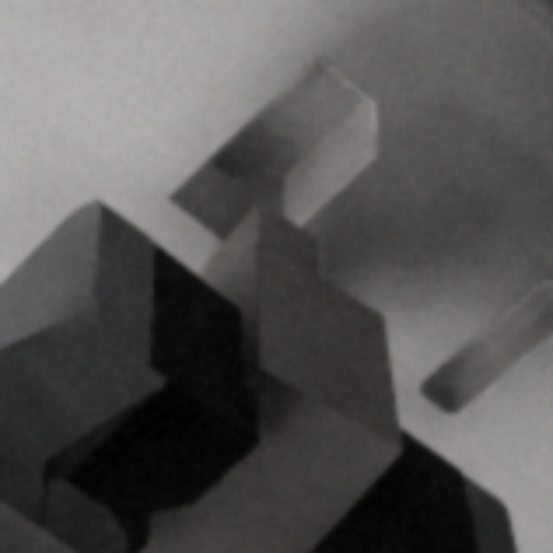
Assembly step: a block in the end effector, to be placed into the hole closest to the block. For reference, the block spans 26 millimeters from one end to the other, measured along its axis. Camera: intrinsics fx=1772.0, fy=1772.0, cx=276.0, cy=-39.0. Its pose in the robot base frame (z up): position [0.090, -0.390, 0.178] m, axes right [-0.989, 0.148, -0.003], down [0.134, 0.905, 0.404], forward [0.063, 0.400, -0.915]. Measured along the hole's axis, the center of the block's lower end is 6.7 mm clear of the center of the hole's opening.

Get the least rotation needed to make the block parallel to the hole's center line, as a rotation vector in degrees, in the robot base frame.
[0, 2, 0]
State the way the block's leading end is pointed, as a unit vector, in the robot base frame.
[0.03, -0.01, -1.00]
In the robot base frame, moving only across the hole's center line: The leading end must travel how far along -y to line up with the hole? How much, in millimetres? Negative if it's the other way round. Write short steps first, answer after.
Move right ≈ 3.6 mm, along [-0.99, 0.17, 0.00]
Move farther from the camera ≈ -8.7 mm, along [0.17, 0.99, 0.00]
y: 3.6 × 0.17 + -8.7 × 0.99 = -8.0 mm
Answer: 8.0
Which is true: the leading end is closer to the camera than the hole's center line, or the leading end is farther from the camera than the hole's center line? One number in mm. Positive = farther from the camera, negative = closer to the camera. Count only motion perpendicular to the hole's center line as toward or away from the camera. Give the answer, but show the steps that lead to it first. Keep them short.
Leading end at (239, 295), hole at (284, 164)
Gap along the axis ≈ 6.7 mm
Pushed straight in, it lands at (241, 250)
Its miss has a component of 86.8 px farther from the camera
Scale that way ≈ 10.01 px/mm
Offset = 86.8 / 10.01 = 8.7 mm
Answer: 8.7
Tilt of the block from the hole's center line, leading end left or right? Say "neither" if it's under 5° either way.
neither
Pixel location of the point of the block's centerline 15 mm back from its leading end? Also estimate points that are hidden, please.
(241, 410)
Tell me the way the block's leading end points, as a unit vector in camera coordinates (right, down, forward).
[-0.03, -0.41, 0.91]
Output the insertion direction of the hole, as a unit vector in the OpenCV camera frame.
[0.00, -0.40, 0.91]
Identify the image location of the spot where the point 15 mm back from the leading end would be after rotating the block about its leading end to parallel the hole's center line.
(235, 409)
